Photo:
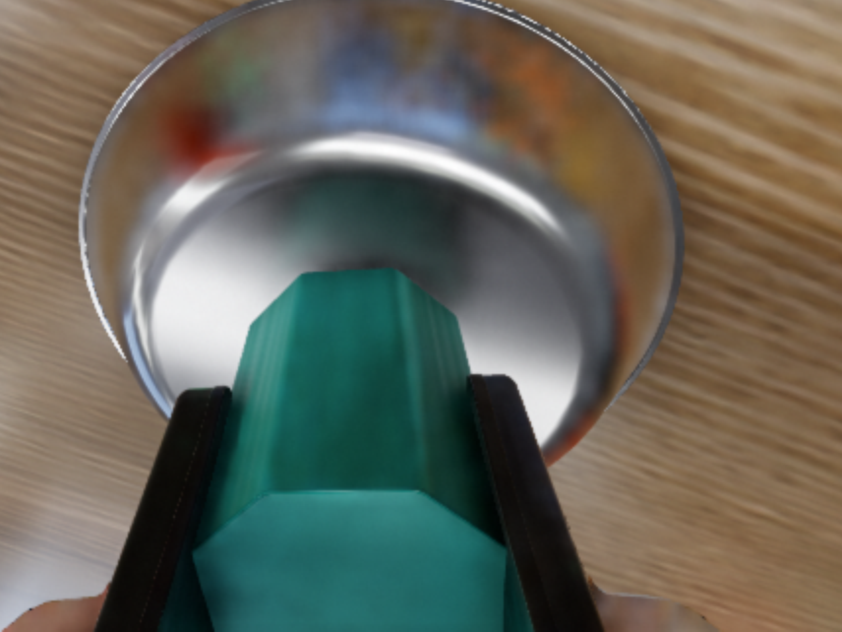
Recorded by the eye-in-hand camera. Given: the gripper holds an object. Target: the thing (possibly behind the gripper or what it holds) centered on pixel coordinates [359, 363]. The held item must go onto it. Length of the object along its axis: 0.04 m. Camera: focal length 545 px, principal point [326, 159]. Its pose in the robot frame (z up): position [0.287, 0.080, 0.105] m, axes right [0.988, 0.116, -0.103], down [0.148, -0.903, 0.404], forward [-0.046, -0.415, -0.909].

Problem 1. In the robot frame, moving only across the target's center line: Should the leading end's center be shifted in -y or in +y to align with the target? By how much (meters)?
-y, 0.0049 m
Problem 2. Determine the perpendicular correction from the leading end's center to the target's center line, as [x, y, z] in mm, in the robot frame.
[1.4, -4.9, 0.0]
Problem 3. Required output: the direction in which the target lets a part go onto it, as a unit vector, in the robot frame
[0.00, 0.00, -1.00]
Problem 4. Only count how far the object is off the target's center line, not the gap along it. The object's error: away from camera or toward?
Toward the camera.
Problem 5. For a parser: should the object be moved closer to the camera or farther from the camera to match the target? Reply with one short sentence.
It should be moved farther from the camera.
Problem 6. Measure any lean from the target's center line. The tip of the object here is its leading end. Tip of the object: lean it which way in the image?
Right
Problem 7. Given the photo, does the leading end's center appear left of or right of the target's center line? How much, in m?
left, 0.0010 m
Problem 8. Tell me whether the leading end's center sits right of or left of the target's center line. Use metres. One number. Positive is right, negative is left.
-0.0010
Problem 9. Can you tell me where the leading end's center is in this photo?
[354, 354]
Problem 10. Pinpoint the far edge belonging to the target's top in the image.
[348, 515]
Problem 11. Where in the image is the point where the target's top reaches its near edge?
[375, 145]
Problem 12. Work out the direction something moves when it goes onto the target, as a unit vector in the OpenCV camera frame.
[0.10, -0.40, 0.91]
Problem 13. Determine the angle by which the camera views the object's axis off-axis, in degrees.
42 deg
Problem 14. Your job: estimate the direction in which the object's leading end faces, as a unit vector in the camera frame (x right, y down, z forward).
[0.05, -0.38, 0.92]
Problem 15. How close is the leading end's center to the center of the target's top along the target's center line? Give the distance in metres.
0.0030 m
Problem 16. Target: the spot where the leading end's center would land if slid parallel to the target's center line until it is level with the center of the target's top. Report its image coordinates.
[355, 342]
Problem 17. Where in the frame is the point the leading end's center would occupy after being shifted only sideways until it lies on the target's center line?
[358, 375]
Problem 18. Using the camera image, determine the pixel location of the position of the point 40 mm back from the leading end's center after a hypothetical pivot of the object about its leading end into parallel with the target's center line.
[335, 603]
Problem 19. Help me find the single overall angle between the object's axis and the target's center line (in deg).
3 deg
